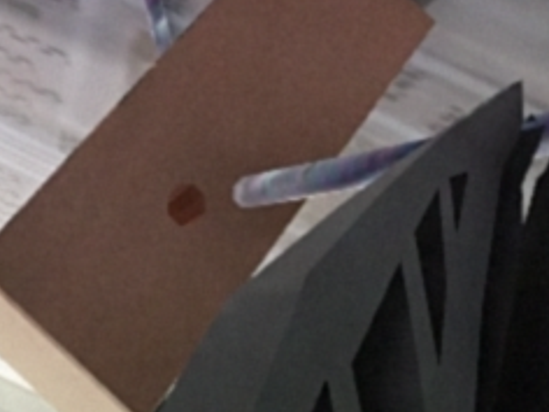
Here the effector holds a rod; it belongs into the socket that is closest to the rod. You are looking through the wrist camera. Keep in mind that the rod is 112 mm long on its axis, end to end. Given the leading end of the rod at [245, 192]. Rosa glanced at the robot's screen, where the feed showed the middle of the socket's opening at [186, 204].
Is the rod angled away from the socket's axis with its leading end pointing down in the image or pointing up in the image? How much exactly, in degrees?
5° up
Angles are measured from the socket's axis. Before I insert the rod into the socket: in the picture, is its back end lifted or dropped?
Dropped
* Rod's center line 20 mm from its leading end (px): [309, 180]
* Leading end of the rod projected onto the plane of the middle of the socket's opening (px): [208, 216]
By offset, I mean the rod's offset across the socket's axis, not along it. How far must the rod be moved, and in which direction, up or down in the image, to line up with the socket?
1.7 mm up
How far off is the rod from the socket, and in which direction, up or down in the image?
1.7 mm down
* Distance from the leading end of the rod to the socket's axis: 4.4 mm
